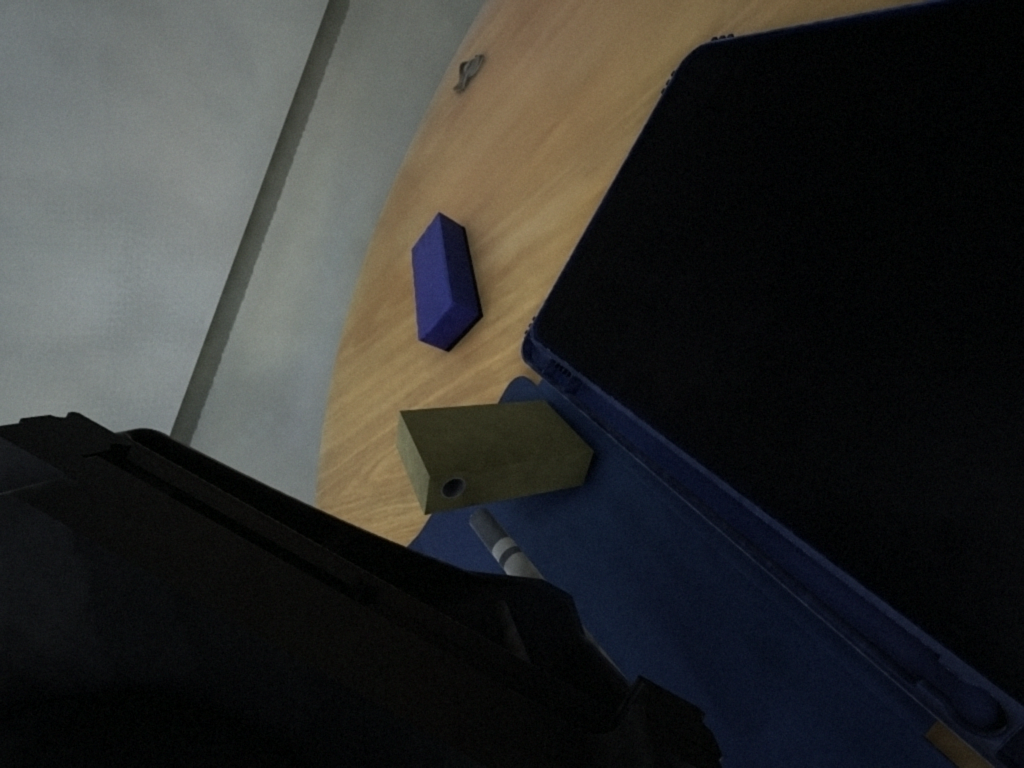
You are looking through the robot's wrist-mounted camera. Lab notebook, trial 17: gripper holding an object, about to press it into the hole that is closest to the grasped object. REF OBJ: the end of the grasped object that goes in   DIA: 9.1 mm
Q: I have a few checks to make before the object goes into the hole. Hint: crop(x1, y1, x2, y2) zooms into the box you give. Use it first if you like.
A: crop(390, 480, 520, 610)
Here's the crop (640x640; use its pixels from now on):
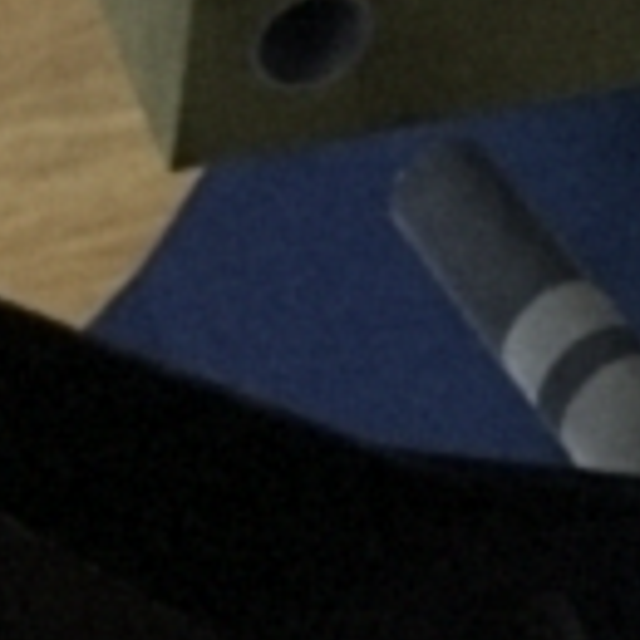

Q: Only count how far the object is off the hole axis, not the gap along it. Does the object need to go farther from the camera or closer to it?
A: Closer to the camera, by 6 mm.

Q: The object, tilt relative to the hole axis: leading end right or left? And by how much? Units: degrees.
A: left, 8 degrees

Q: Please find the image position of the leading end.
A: (437, 179)

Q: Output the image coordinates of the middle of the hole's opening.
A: (313, 39)

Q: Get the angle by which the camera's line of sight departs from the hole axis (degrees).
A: 46 degrees

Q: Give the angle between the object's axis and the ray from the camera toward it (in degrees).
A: 51 degrees

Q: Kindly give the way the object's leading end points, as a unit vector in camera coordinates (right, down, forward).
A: [-0.54, -0.40, 0.74]

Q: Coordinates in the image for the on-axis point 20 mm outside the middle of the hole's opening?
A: (399, 209)

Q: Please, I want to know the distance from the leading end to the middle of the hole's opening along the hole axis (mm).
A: 15 mm

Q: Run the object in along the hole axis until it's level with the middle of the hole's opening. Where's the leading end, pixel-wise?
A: (372, 60)
